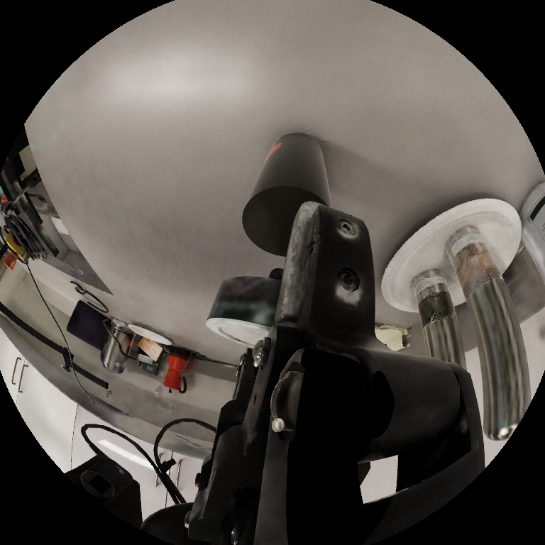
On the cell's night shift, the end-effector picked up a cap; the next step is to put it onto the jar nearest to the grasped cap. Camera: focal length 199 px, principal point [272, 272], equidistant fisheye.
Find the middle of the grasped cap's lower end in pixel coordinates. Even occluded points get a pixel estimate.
[276, 307]
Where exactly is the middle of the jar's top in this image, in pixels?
[287, 226]
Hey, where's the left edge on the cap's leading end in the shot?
[220, 293]
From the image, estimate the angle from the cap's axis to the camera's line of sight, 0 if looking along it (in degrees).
71°
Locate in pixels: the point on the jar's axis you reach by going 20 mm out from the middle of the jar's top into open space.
[282, 262]
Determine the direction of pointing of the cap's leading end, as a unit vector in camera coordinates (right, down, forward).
[0.23, -0.84, 0.48]
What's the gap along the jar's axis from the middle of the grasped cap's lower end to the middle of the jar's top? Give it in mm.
36.8 mm
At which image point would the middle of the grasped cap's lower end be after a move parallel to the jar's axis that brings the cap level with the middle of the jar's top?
[287, 232]
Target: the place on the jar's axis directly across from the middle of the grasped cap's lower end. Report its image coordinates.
[276, 303]
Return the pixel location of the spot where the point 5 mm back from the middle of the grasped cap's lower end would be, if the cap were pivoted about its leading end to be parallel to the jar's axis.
[274, 321]
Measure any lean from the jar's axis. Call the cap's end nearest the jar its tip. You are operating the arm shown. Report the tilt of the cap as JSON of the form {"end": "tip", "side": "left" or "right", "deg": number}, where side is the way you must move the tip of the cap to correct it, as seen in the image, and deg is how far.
{"end": "tip", "side": "left", "deg": 5}
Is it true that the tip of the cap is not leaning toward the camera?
No
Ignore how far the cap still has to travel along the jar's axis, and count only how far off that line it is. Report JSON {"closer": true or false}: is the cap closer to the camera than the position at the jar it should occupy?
{"closer": false}
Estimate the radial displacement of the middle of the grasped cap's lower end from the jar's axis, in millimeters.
3.5 mm
